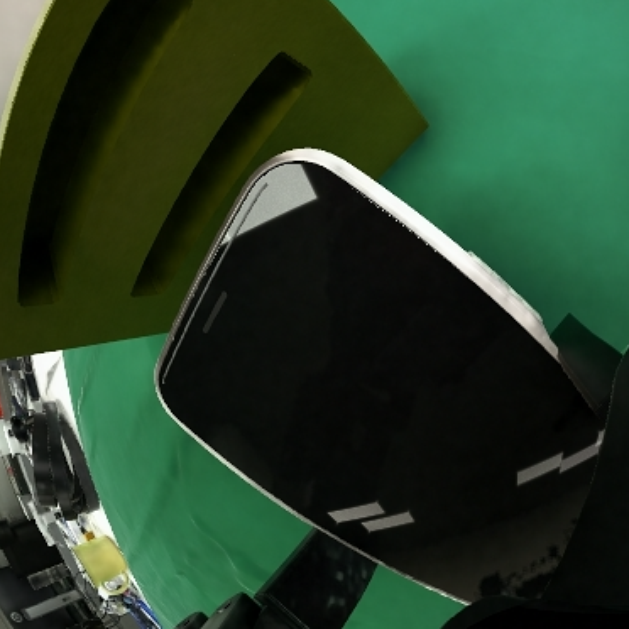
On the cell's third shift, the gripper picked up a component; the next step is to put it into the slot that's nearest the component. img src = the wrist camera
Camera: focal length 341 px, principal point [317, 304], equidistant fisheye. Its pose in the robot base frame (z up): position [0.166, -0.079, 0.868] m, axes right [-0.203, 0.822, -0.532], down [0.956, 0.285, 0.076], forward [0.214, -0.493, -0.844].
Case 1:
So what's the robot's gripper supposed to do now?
Swing the component's rear end 17° left and 10° to the near side, pivoting on its leading end. Shift the component 11 mm right and 2 mm to the near side. Then slide it straight in.
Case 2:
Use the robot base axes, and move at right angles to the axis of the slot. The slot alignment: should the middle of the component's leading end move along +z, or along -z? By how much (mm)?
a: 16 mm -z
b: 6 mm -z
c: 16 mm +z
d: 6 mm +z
b
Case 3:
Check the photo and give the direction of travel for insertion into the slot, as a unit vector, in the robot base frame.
[-0.56, -0.83, 0.00]
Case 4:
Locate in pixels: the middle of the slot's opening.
[204, 194]
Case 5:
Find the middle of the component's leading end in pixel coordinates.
[201, 281]
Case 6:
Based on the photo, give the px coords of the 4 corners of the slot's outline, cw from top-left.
[280, 46], [318, 74], [165, 294], [128, 297]
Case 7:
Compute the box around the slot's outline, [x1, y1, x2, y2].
[128, 46, 318, 297]
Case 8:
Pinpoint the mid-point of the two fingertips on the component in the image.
[461, 451]
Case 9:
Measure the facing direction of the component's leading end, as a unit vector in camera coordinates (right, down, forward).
[-0.78, -0.62, 0.06]
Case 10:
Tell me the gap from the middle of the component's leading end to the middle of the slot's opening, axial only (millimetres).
20 mm
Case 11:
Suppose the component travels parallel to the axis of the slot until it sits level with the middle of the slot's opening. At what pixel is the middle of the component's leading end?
[168, 220]
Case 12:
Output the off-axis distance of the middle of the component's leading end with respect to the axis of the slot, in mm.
11 mm
